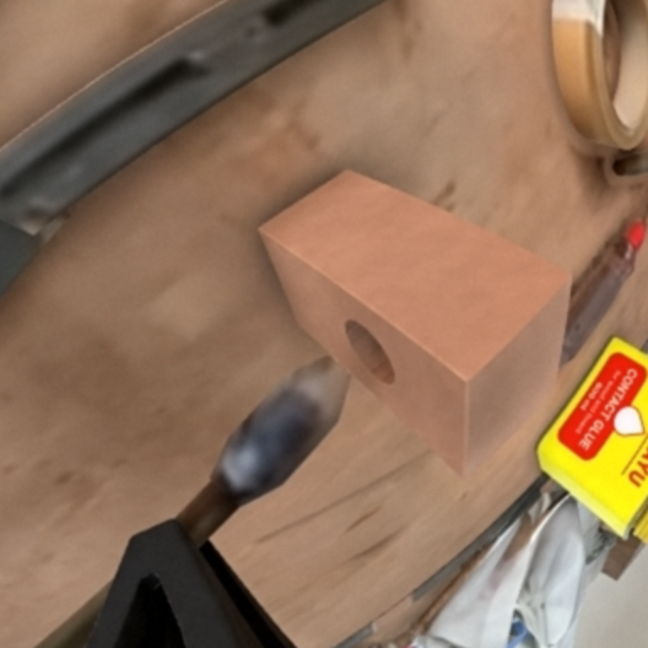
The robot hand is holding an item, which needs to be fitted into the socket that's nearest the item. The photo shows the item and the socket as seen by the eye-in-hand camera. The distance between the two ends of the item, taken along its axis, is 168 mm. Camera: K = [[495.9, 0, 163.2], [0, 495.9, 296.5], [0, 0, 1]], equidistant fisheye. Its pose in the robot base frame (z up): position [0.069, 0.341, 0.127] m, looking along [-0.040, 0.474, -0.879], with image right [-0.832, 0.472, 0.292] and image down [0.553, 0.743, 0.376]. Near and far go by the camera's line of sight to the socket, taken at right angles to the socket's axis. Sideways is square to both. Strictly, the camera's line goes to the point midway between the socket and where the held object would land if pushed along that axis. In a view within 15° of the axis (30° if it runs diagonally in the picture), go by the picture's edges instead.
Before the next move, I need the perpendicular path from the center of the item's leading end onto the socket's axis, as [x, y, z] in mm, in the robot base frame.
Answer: [0.0, -0.6, 3.2]
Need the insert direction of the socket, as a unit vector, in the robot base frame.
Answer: [-1.00, 0.00, 0.00]
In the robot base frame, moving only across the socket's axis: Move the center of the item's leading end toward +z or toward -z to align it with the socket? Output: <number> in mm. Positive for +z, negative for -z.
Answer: 3.2
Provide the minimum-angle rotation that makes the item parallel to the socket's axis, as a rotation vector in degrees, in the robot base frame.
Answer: [0, 10, -9]
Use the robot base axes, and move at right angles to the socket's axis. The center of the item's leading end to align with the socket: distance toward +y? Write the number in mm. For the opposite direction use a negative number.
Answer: -0.6
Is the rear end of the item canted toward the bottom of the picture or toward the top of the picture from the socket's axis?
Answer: down
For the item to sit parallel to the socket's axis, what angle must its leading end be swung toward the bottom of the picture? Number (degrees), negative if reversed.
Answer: 13
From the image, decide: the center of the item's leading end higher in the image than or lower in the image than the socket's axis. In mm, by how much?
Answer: 1.9 mm higher
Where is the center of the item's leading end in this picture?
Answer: (337,366)
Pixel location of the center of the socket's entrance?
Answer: (369,352)
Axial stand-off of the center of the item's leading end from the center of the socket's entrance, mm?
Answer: 8.1 mm
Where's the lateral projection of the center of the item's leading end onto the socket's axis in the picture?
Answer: (344,371)
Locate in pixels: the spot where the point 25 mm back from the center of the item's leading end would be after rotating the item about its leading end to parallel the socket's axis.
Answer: (256,425)
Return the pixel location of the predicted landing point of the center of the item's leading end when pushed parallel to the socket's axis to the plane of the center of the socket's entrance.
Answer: (362,348)
